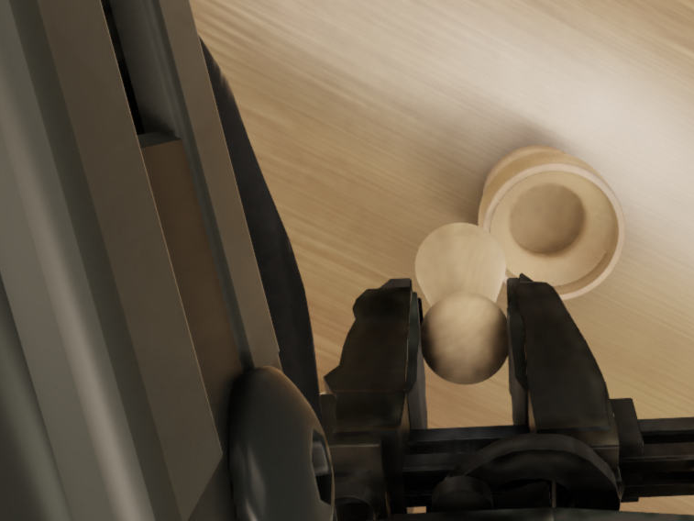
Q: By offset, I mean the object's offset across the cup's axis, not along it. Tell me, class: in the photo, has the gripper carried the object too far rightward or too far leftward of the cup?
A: It has carried it too far leftward.
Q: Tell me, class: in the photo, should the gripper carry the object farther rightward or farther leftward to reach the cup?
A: It should carry it farther rightward.
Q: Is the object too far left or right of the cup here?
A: left
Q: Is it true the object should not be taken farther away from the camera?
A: No
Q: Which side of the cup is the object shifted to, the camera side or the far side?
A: The camera side, 12.0 mm.
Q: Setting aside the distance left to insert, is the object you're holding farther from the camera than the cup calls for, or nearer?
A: Nearer
